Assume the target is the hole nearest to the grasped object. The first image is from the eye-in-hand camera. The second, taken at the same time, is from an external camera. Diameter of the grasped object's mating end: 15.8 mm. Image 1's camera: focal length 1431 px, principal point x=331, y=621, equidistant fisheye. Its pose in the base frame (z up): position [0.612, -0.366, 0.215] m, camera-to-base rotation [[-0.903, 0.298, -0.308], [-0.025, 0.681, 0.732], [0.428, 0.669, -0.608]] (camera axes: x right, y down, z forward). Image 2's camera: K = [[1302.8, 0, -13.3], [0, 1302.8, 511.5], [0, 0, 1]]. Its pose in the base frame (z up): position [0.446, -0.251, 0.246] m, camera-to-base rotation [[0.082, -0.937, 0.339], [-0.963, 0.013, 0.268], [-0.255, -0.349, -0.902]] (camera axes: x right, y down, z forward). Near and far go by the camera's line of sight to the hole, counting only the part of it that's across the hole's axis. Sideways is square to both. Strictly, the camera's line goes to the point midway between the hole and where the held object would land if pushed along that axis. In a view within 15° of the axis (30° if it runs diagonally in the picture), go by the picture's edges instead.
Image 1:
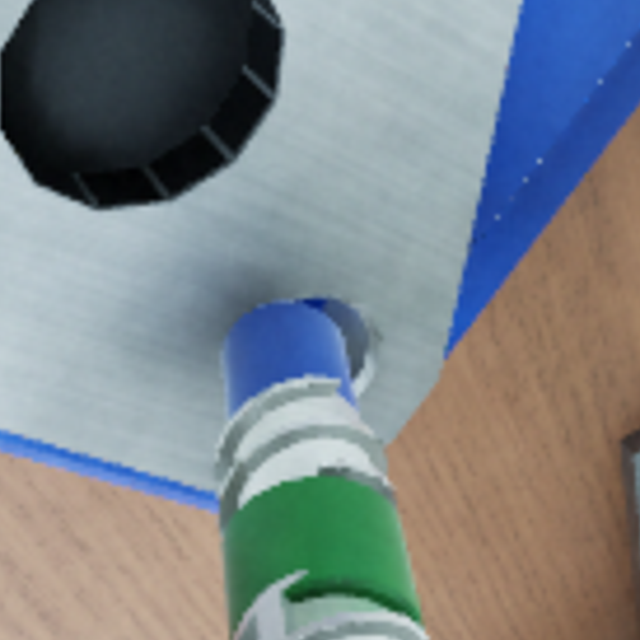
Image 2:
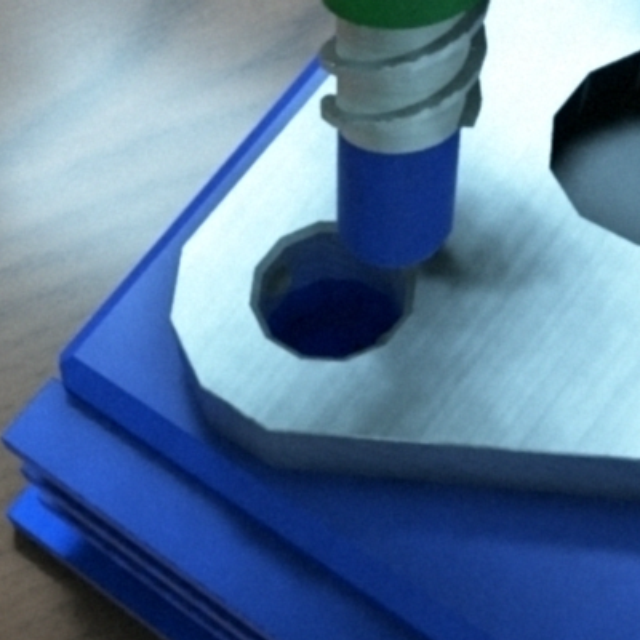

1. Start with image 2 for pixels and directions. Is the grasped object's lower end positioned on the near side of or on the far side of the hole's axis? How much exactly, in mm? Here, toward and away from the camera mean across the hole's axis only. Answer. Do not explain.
5.4 mm to the far side

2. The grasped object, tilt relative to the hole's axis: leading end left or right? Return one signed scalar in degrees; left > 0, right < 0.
+1

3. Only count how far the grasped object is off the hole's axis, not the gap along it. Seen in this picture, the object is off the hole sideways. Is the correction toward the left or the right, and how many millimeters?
Toward the left, 8.5 mm

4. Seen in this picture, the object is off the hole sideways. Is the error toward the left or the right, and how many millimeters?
Toward the right, 8.5 mm

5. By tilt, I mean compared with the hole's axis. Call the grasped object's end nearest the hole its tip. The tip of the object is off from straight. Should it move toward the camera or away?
away

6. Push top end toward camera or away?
toward
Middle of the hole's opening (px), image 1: x=303, y=366
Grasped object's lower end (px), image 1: x=281, y=340
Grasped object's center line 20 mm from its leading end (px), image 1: x=295, y=436
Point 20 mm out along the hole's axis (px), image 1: x=368, y=453
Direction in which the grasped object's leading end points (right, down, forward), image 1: [-0.11, -0.72, 0.69]
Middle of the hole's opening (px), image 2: x=331, y=289
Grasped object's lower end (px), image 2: x=393, y=239
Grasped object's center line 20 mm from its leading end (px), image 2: x=398, y=119
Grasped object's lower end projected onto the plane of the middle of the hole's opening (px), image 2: x=392, y=254
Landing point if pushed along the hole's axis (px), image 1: x=268, y=324

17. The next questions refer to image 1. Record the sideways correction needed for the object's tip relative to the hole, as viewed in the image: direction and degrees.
Left, 16°

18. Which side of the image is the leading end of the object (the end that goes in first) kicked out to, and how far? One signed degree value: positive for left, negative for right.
-16°
